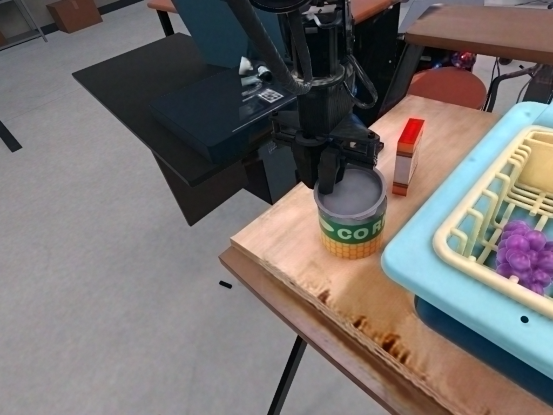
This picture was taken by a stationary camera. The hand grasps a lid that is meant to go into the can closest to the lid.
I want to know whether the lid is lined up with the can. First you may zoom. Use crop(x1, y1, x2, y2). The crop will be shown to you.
crop(300, 140, 450, 290)
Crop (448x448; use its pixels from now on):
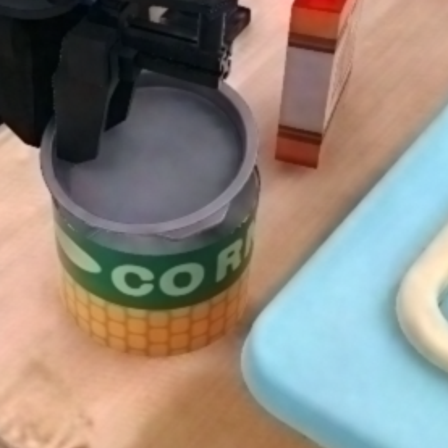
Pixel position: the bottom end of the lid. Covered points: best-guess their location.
[147, 160]
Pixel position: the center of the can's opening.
[152, 183]
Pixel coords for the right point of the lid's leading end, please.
[244, 156]
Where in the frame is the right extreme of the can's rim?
[255, 183]
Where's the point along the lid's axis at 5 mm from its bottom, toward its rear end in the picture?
[146, 150]
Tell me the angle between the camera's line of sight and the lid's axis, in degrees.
37.0°
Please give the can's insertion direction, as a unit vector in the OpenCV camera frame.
[0.15, 0.70, 0.69]
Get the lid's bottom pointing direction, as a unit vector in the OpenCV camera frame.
[0.24, 0.56, 0.79]
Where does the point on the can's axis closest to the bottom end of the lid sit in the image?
[153, 156]
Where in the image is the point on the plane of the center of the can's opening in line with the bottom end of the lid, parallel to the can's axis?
[147, 187]
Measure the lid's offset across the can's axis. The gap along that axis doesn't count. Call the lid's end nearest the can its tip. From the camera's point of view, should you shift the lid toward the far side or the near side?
The far side
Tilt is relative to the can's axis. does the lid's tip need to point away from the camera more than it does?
no
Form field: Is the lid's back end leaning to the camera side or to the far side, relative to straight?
The back end leans 10.2° to the camera side.
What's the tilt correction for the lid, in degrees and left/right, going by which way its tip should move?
3.7° left
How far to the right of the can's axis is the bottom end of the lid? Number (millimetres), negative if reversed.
-1.7
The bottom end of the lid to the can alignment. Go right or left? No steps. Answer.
Right
